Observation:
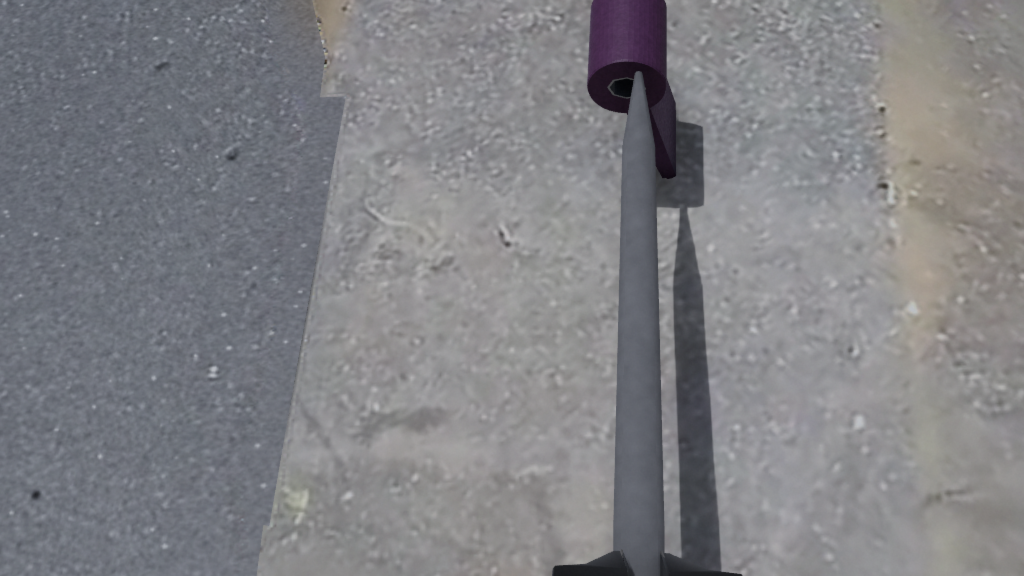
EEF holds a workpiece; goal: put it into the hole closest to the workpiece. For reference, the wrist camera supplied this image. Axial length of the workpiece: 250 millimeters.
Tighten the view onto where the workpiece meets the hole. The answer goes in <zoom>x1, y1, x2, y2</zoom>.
<zoom>570, 30, 720, 180</zoom>
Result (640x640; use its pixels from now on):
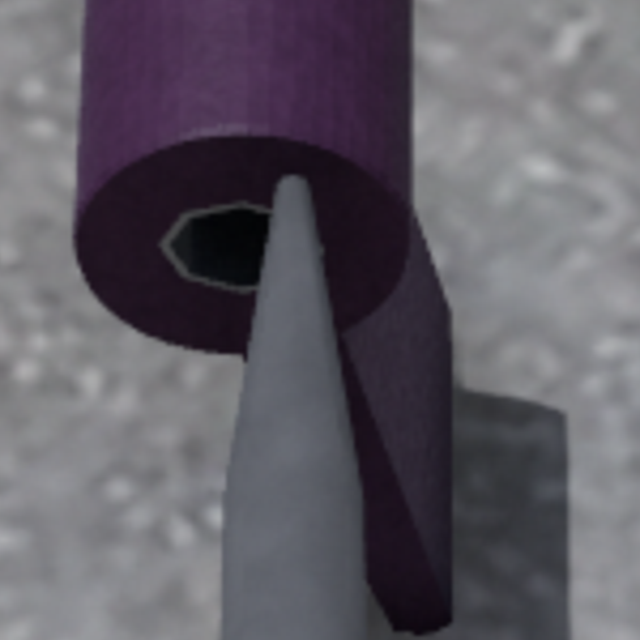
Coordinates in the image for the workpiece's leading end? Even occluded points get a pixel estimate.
(293, 186)
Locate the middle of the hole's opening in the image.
(241, 247)
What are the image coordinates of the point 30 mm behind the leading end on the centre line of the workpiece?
(291, 561)
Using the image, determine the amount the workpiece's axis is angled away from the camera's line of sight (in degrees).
44.3°
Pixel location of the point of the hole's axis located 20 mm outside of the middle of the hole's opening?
(235, 505)
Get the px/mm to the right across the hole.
16.3
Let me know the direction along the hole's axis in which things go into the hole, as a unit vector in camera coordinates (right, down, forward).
[0.07, -0.85, 0.52]
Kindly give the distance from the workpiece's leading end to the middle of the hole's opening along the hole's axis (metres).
0.0009 m
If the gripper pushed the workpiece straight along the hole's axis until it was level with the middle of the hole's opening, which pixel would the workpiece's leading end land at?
(293, 176)
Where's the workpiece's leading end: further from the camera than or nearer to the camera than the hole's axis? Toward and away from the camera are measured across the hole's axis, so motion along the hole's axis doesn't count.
Nearer
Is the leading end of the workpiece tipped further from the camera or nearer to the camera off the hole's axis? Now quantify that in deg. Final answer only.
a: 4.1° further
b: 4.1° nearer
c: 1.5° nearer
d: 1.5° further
a
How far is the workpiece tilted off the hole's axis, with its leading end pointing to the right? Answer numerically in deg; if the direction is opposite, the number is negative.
-0.5
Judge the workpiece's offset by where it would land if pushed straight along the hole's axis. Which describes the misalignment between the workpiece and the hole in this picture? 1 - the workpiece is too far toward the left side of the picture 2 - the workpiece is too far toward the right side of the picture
2
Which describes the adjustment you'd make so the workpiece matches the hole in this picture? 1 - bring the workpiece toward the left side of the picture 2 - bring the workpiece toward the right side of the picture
1
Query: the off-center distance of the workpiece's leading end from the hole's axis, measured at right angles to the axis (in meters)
0.0072 m
